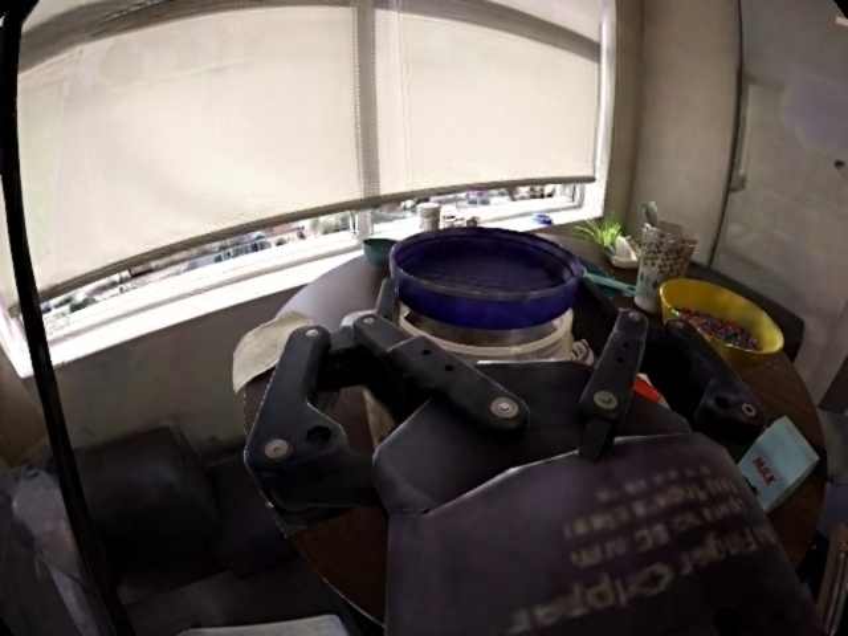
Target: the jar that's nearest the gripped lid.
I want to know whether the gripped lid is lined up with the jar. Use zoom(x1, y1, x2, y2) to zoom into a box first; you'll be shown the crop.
zoom(350, 170, 660, 480)
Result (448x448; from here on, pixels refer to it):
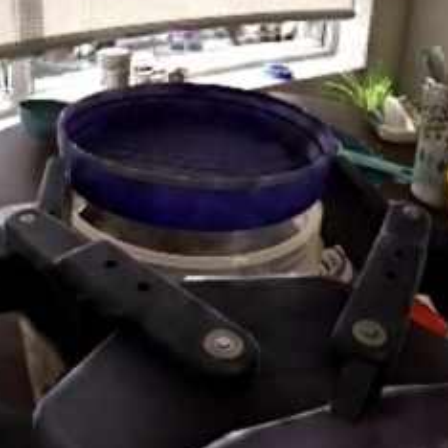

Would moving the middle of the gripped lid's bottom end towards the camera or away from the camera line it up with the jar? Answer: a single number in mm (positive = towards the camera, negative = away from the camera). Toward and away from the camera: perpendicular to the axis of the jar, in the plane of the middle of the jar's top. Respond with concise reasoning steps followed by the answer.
Bottom at (193, 163), jar at (192, 182)
Gap along the axis ≈ 4.3 mm
Pushed straight on, it lands at (192, 175)
Its miss has a component of 7.0 px away from the camera
Scale that way ≈ 1.32 px/mm
Offset = 7.0 / 1.32 = 5.3 mm
Answer: 5.3

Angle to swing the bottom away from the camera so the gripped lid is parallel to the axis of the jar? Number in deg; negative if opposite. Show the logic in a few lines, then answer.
If it were straight, the gripped lid would be seen about 65° from end-on
It's seen about 66° from end-on
Its back end leans 66 - 65 = 1° away from the camera, so its bottom points towards the camera
Answer: 1

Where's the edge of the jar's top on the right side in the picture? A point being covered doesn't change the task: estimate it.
(322, 193)

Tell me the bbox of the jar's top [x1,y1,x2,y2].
[58, 132, 321, 260]

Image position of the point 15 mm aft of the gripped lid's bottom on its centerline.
(196, 123)

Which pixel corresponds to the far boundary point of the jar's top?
(195, 132)

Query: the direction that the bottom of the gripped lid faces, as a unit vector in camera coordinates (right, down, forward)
[0.01, 0.86, 0.50]

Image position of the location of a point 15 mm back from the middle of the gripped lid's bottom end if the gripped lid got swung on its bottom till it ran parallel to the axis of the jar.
(196, 123)
